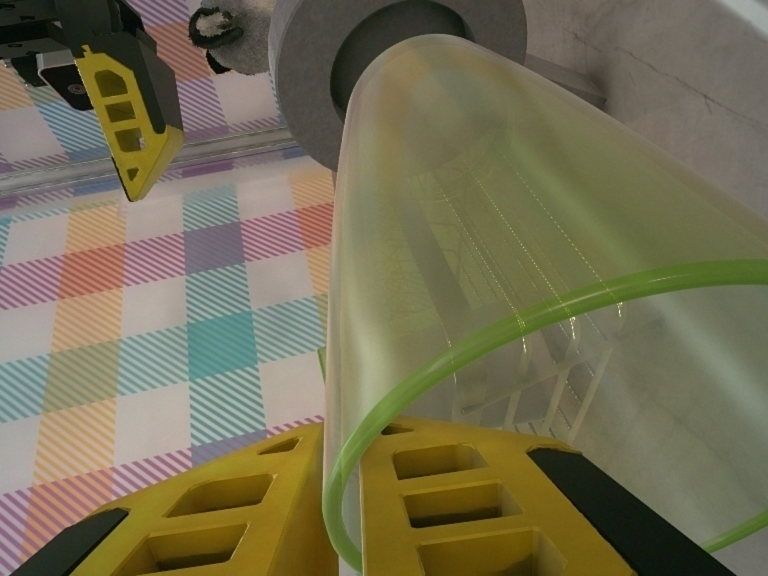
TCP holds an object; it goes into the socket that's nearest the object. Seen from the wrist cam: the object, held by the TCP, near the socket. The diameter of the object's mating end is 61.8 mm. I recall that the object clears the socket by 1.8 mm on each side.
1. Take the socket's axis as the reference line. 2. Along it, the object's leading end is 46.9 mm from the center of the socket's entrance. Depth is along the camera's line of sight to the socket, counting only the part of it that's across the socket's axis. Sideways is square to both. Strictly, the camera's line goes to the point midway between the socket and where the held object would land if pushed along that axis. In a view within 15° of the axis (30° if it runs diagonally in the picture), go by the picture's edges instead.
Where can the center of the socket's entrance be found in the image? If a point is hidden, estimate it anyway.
(405,80)
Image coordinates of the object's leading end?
(427,121)
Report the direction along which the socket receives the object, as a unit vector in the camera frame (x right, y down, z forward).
[-0.25, -0.77, 0.59]
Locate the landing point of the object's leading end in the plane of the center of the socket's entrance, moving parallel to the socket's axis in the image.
(393,54)
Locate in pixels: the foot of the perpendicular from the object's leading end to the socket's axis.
(439,147)
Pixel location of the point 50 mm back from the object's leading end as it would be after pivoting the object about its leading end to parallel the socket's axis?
(478,219)
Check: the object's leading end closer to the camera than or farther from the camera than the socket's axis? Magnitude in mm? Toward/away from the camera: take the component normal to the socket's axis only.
closer, 13.1 mm
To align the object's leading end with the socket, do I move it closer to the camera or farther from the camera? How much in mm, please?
farther, 13.1 mm
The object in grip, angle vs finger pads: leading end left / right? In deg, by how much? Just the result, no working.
left, 1°
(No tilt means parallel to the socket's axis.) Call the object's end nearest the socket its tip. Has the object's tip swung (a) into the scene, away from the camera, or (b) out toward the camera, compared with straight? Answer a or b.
a
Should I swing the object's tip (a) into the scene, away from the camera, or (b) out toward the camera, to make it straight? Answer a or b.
b
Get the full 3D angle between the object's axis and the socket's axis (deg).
14°
